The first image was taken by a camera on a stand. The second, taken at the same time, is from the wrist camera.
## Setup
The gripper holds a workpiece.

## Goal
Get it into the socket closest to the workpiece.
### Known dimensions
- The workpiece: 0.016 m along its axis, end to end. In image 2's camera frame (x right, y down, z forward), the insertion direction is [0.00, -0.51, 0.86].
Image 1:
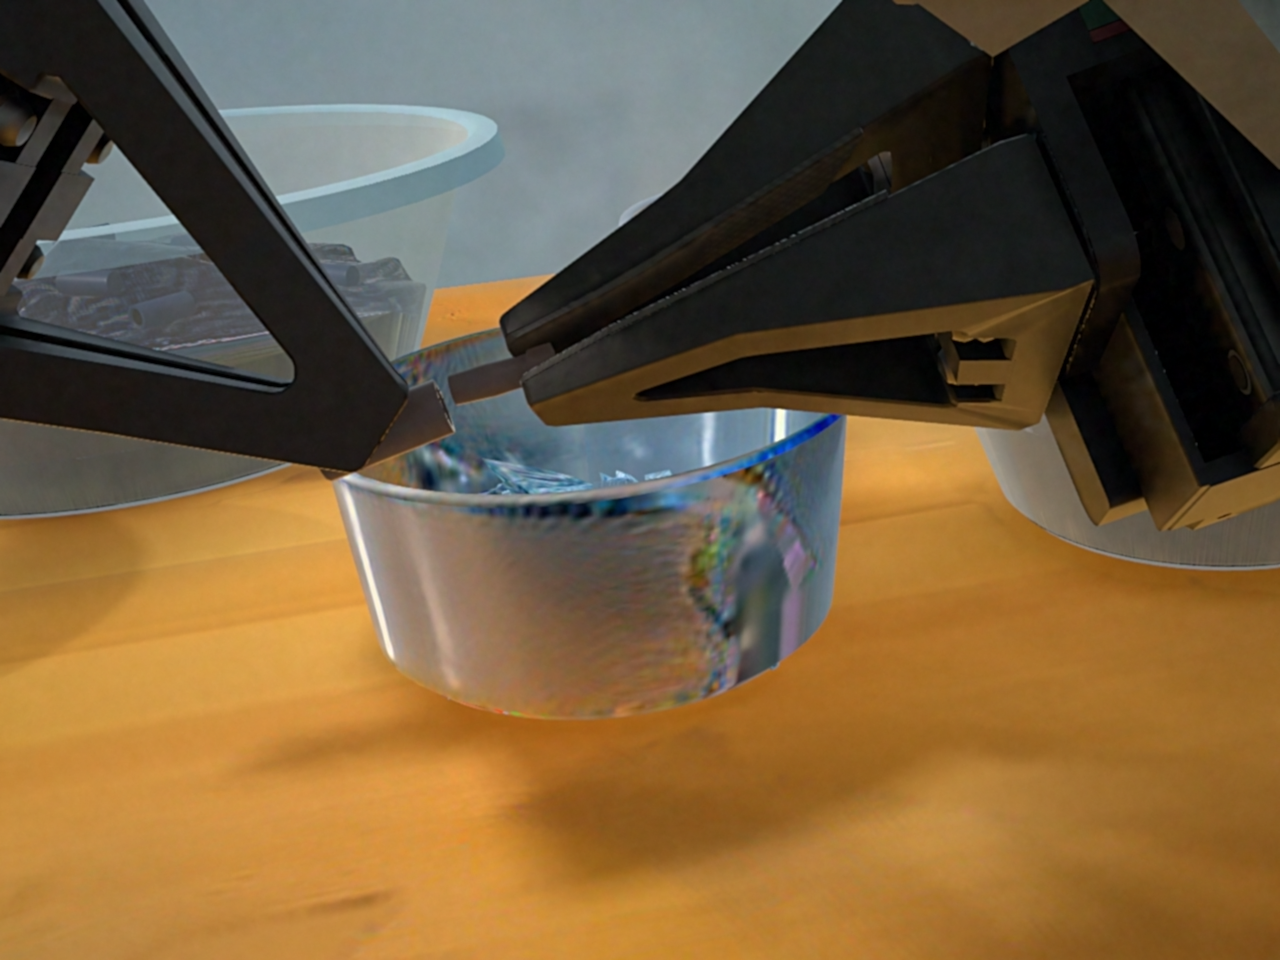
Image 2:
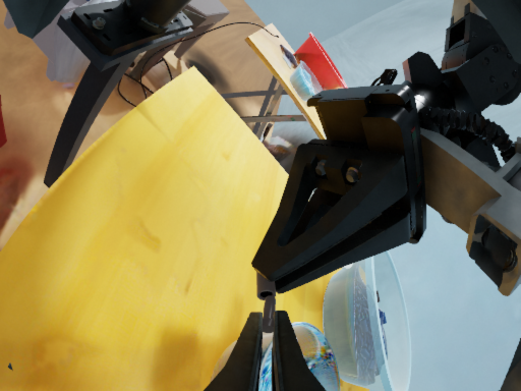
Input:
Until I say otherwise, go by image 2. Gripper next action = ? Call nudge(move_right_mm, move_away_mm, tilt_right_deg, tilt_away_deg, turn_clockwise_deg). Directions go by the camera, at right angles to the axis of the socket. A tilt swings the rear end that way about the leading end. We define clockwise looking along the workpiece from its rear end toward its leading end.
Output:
nudge(-1.8, 0.0, 6, 2, 0)
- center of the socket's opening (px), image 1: (443, 406)
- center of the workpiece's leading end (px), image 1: (452, 390)
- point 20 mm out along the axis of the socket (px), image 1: (569, 358)
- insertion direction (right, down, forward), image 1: [-0.93, 0.36, -0.01]
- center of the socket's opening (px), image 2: (266, 295)
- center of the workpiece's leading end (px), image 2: (270, 298)
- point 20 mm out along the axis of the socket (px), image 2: (267, 334)
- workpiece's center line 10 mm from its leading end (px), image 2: (268, 317)
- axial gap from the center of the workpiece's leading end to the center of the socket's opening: 1.9 mm
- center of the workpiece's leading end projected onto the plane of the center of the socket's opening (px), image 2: (270, 295)
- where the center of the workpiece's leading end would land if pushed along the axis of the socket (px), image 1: (439, 395)
